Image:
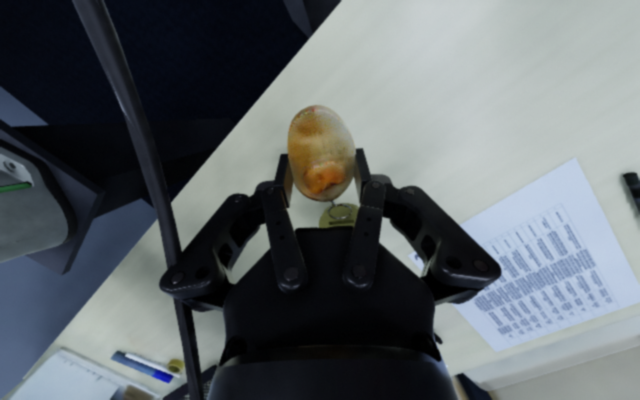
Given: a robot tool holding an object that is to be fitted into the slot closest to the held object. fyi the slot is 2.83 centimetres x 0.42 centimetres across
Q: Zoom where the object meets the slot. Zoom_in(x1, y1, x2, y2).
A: zoom_in(290, 140, 390, 240)
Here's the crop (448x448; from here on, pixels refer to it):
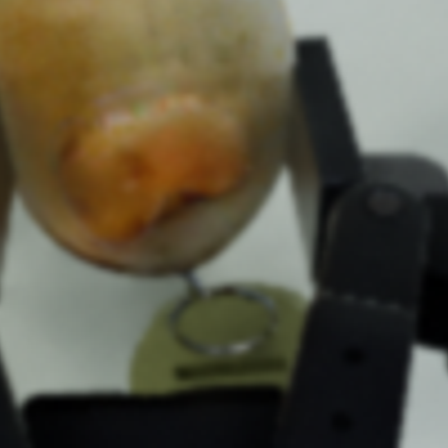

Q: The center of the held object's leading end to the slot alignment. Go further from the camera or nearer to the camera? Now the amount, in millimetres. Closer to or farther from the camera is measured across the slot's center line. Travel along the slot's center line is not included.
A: nearer, 2.4 mm

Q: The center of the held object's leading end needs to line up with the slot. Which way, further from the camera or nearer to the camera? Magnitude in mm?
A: nearer, 2.4 mm

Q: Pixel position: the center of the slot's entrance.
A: [229, 369]

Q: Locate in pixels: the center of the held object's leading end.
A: [227, 352]

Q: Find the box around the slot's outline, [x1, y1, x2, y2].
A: [172, 356, 288, 381]

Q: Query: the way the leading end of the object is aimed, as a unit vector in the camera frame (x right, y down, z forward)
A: [0.15, 0.62, 0.77]

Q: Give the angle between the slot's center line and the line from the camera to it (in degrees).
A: 32°

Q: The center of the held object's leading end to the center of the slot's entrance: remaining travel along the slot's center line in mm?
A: 3.9 mm

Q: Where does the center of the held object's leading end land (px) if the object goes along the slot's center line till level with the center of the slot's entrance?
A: [228, 361]

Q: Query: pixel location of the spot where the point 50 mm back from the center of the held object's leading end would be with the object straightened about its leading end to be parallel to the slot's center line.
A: [205, 219]
